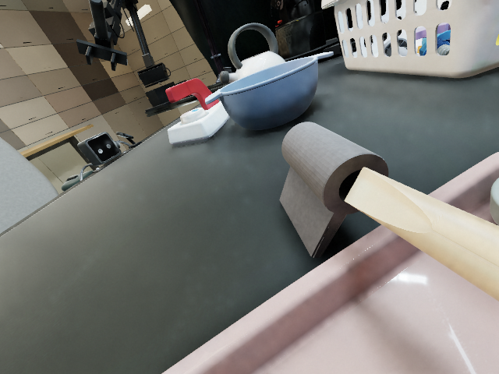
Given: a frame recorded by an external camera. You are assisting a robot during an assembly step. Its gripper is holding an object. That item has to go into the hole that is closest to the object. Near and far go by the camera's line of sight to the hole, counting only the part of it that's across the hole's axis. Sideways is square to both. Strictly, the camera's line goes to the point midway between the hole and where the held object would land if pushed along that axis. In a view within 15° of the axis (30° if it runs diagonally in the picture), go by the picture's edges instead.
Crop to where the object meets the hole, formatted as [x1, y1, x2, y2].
[239, 90, 499, 350]
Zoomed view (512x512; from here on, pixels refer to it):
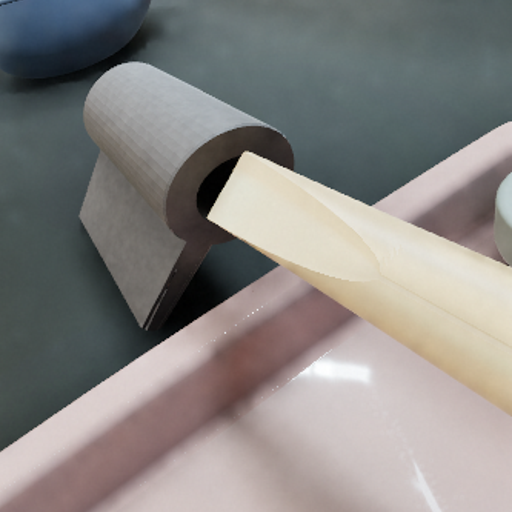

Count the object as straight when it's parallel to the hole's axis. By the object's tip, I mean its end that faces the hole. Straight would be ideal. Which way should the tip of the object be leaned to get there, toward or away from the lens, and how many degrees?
Away from the lens, 5°

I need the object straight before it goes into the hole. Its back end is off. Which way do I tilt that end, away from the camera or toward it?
Toward the camera.

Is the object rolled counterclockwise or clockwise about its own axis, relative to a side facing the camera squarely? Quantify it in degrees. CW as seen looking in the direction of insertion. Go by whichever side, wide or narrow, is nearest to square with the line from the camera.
Counterclockwise, 8°

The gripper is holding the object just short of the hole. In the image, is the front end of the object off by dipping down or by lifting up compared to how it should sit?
down

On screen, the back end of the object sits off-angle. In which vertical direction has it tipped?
Up

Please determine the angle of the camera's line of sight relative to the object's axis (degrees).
53°

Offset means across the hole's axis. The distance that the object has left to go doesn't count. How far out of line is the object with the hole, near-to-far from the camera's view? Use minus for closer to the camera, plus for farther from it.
-4.3 mm

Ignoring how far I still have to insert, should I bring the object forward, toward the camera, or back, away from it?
I should bring it back.

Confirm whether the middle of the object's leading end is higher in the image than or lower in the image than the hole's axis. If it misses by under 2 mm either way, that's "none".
none

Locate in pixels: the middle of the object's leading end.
(229, 186)

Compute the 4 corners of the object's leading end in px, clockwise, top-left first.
(242, 149), (256, 154), (218, 221), (203, 217)

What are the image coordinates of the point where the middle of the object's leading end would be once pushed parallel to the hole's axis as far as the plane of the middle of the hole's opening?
(218, 177)

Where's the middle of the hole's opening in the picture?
(230, 190)

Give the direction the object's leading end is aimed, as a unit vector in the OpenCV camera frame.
[-0.33, -0.42, 0.84]

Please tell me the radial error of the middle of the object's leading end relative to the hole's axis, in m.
0.0044 m

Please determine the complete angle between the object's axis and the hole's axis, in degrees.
9°
